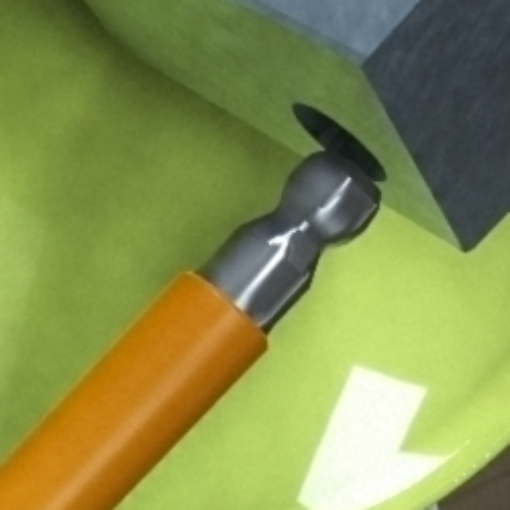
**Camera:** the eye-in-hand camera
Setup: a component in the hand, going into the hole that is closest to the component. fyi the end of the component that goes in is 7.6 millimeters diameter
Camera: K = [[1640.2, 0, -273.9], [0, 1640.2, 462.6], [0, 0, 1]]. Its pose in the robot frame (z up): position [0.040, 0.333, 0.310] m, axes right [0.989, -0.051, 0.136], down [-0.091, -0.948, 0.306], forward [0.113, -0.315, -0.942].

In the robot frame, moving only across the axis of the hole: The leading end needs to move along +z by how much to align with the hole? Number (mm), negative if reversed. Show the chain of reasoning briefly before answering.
Move right ≈ -2.1 mm, along [0.64, -0.63, 0.44]
Move farther from the camera ≈ 6.9 mm, along [0.32, -0.31, -0.90]
z: -2.1 × 0.44 + 6.9 × -0.9 = -7.1 mm
=> -7.1
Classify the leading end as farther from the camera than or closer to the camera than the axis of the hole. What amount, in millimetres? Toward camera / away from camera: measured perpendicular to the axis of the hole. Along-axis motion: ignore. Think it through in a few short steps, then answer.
Leading end at (354, 173), hole at (338, 142)
Gap along the axis ≈ 2.4 mm
Pushed straight in, it lands at (381, 144)
Its miss has a component of 25.8 px closer to the camera
Scale that way ≈ 3.72 px/mm
Offset = 25.8 / 3.72 = 6.9 mm
=> Closer, 6.9 mm
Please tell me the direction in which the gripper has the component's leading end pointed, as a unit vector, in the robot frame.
[0.71, 0.71, 0.01]
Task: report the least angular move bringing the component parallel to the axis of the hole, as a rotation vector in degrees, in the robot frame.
[-1, 1, 1]
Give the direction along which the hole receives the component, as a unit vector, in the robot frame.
[0.70, 0.71, 0.00]
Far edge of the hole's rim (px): (329, 153)
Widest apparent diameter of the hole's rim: 120 px
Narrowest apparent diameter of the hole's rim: 28 px
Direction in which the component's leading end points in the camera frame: [0.67, -0.73, -0.15]
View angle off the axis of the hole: 77 degrees
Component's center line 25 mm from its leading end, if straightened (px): (89, 458)
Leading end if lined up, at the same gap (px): (313, 169)
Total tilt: 1 degree
